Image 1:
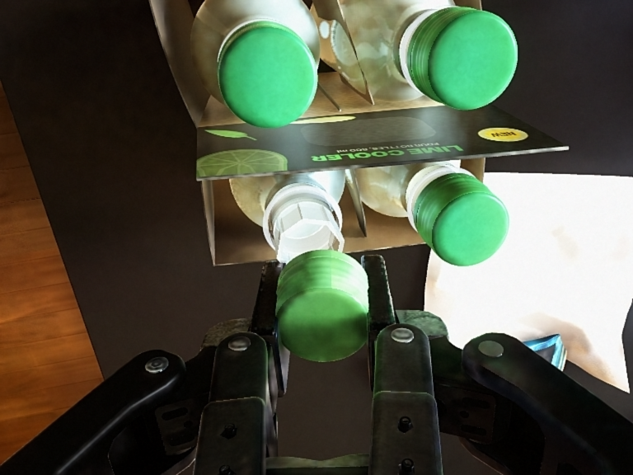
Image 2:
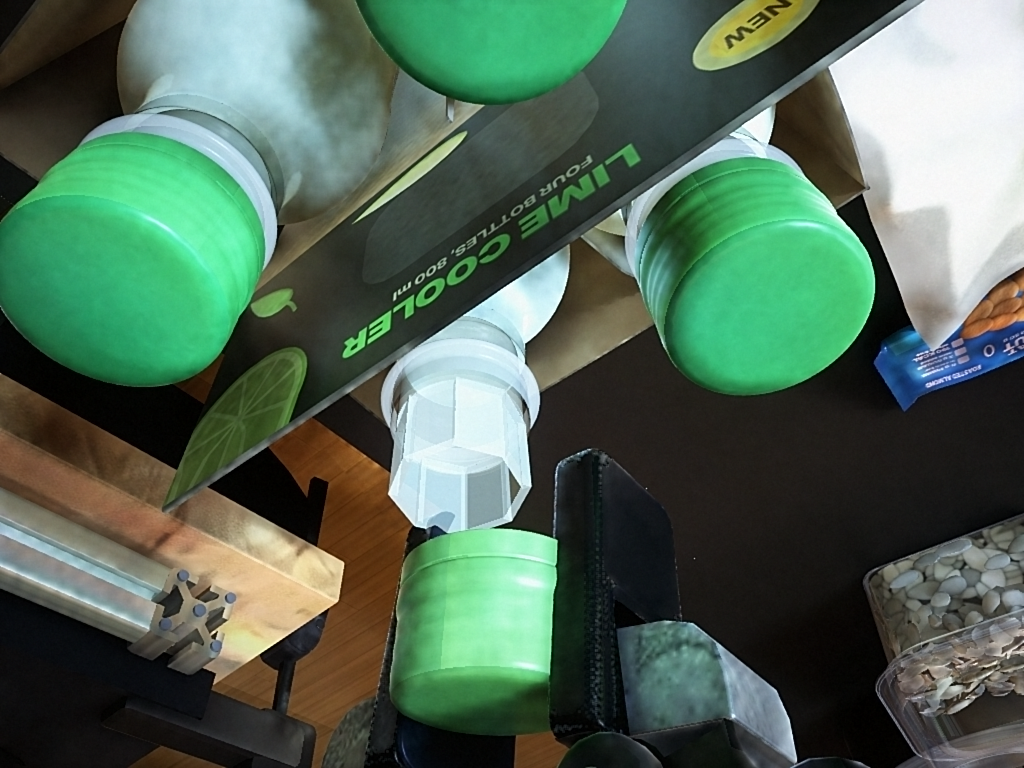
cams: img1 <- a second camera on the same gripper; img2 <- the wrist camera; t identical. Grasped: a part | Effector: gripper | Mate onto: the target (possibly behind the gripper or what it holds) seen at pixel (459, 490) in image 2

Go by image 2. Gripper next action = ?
Tilt the part's tail end 4 deg to the right and 10 deg toward the viewer, pivoting on its leading end. Move the part 5.1 mm to the left and 4.0 mm toward the viewer. Then push it straight on.
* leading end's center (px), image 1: [323, 287]
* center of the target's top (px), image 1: [310, 249]
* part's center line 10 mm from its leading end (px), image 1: [323, 310]
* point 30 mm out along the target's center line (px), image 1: [327, 302]
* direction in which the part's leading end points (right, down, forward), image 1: [0.02, -0.52, 0.86]
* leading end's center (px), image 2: [497, 575]
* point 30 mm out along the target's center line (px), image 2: [457, 685]
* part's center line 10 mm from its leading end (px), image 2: [494, 648]
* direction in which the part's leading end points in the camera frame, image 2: [0.02, -0.75, 0.66]
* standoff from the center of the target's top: 12.2 mm
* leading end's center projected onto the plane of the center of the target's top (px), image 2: [494, 507]
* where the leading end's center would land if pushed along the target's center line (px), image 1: [317, 267]
